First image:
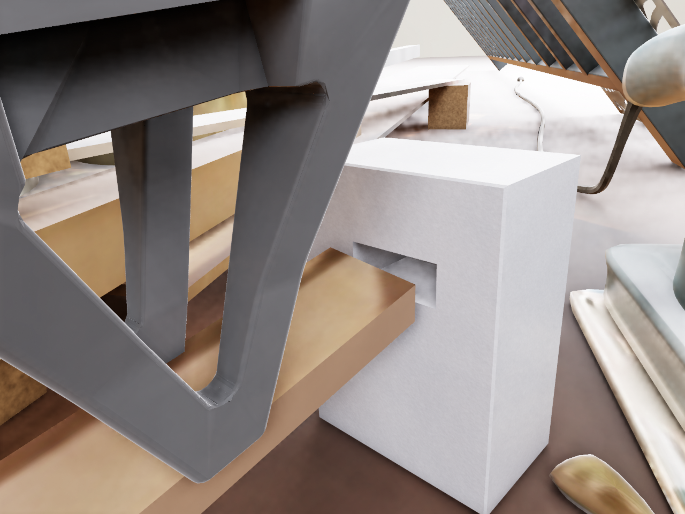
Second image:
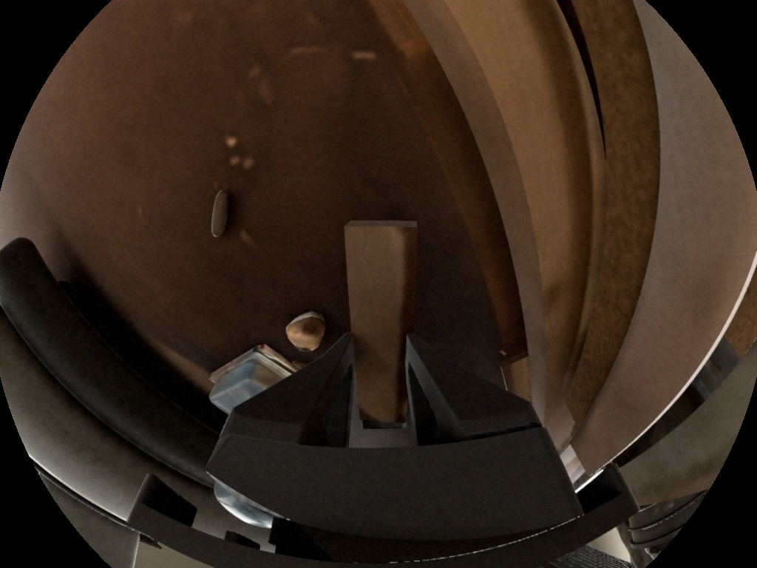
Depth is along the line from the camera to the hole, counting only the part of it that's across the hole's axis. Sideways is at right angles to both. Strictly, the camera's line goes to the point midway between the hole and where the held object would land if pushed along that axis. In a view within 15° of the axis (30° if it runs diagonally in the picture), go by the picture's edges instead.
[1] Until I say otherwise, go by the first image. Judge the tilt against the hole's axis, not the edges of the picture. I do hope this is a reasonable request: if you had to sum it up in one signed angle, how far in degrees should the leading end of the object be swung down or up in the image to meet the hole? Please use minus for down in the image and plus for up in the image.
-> -9°
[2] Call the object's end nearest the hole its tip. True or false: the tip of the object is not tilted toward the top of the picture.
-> False
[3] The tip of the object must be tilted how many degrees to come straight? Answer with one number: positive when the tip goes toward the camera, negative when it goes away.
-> -5°
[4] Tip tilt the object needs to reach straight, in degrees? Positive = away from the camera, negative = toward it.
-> +5°
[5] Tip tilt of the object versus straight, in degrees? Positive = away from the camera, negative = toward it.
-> -5°
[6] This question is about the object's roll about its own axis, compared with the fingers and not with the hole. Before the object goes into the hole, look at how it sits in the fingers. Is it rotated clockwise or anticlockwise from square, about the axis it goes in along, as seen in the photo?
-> It's rotated clockwise from square.
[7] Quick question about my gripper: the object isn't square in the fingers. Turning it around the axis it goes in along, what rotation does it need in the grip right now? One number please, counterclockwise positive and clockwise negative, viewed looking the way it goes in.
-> 7°
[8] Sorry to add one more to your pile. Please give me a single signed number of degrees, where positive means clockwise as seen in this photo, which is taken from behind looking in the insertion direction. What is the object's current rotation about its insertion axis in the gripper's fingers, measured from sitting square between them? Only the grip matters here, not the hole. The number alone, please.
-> 7
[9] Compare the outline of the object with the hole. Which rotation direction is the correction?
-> Counterclockwise
